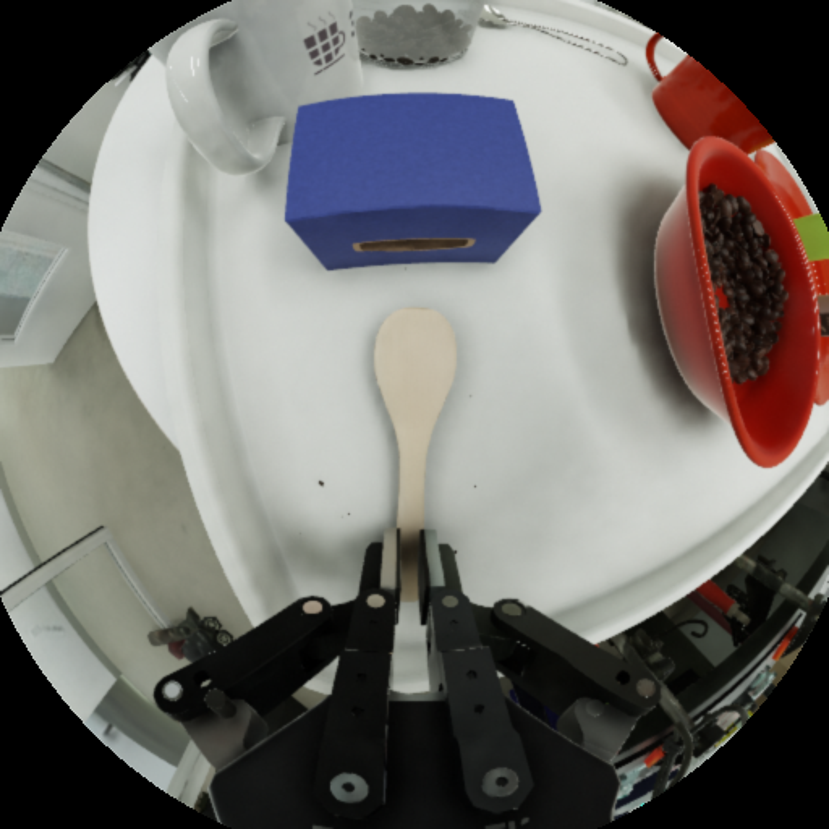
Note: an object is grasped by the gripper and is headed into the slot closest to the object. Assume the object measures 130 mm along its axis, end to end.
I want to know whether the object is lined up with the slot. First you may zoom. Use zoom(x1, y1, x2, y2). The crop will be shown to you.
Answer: zoom(220, 150, 640, 570)
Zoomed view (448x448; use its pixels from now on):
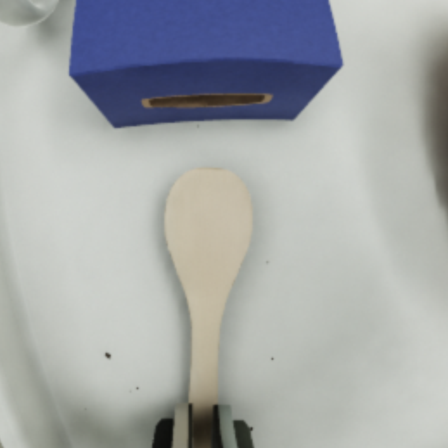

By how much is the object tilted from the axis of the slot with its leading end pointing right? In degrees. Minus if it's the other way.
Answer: 5

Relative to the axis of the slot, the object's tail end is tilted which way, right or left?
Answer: left

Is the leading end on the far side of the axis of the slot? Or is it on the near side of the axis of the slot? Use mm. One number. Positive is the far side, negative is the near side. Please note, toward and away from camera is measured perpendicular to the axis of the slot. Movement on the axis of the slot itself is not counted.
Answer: 11.7

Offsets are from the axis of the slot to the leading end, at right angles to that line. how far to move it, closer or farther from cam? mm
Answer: closer, 11.7 mm

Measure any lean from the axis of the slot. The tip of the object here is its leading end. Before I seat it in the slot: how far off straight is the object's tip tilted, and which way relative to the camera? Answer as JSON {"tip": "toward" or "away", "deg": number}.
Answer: {"tip": "toward", "deg": 2}

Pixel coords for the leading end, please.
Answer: (210, 167)

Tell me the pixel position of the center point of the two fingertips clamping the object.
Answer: (202, 420)

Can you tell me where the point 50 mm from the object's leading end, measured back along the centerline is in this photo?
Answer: (206, 312)

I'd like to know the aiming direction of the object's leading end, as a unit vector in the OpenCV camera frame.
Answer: [0.03, -0.98, -0.18]

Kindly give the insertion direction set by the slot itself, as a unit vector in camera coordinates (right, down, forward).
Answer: [-0.05, -0.99, -0.15]

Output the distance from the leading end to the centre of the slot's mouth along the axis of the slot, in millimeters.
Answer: 19.7 mm

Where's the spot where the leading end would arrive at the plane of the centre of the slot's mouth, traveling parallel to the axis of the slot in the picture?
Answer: (207, 113)

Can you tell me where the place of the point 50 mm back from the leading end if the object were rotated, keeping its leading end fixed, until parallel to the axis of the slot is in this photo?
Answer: (218, 313)
